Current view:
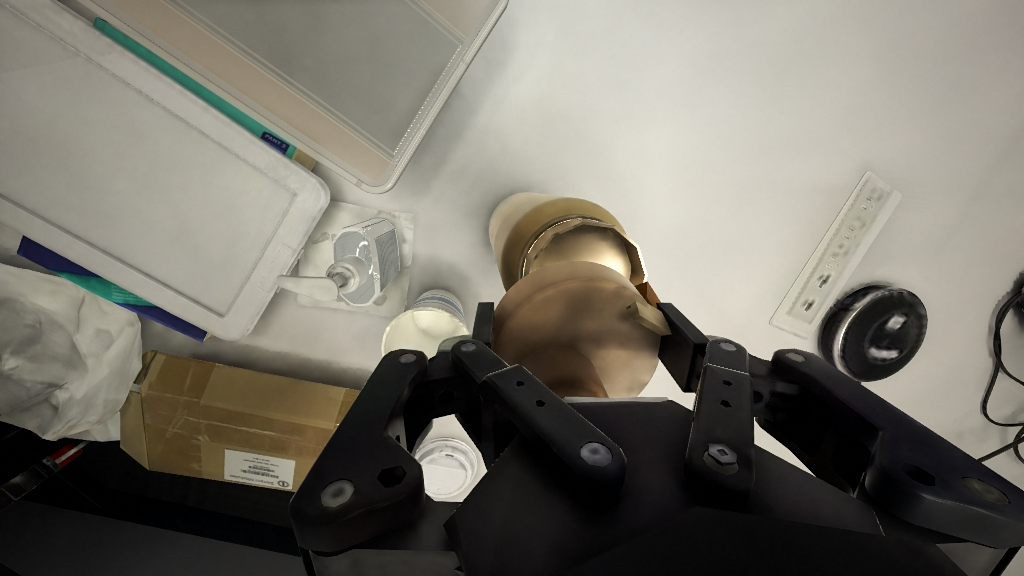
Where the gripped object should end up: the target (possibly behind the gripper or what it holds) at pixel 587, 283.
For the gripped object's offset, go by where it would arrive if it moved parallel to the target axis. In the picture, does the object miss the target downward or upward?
It misses downward in the picture.

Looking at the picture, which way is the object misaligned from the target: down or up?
Down

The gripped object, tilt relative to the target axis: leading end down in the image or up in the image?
Up

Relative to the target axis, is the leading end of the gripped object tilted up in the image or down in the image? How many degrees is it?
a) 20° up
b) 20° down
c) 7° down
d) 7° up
d

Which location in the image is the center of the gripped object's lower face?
(567, 334)

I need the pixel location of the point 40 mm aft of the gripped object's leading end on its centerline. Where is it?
(592, 388)

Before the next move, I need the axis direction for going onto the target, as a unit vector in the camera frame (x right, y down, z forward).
[-0.10, -0.27, 0.96]

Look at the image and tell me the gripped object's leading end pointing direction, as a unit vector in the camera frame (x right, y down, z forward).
[-0.09, -0.39, 0.92]

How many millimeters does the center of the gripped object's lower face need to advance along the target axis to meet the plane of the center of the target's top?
26.9 mm

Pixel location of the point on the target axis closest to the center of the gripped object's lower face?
(604, 298)

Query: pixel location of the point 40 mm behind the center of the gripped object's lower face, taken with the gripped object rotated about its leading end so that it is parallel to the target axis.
(594, 376)

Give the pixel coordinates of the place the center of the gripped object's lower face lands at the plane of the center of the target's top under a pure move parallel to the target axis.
(555, 315)
